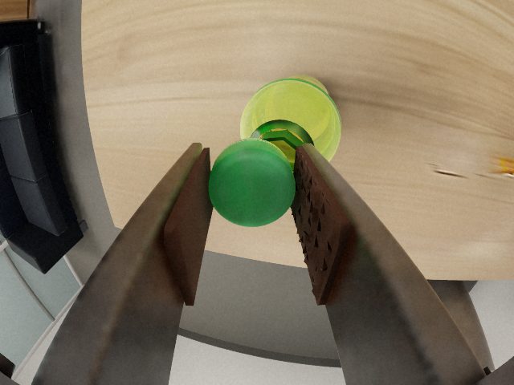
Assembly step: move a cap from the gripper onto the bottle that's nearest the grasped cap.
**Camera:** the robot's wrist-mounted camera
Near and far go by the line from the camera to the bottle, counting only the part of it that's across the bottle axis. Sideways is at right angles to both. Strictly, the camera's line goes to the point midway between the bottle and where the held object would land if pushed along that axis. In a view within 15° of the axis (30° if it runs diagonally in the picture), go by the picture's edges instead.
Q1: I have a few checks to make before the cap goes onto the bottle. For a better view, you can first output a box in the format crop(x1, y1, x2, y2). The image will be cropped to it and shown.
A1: crop(220, 100, 360, 240)
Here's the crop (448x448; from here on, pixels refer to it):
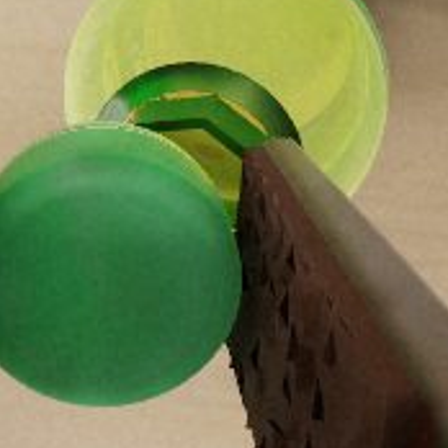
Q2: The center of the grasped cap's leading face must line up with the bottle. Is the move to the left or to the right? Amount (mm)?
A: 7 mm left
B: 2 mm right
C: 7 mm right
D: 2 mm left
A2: C
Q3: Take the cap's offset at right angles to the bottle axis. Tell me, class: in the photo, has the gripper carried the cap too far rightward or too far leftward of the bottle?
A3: It has carried it too far leftward.
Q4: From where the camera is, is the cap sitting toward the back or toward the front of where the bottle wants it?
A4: back
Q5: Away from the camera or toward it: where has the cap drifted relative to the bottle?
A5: Away from it
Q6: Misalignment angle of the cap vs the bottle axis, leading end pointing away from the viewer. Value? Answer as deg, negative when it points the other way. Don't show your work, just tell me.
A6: 7
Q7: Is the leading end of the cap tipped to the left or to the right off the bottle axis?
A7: Left
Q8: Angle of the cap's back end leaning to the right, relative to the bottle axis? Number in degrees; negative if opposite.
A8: 12
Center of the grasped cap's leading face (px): (101, 238)
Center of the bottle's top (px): (180, 205)
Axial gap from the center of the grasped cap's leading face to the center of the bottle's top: 11 mm
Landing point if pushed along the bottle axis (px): (122, 203)
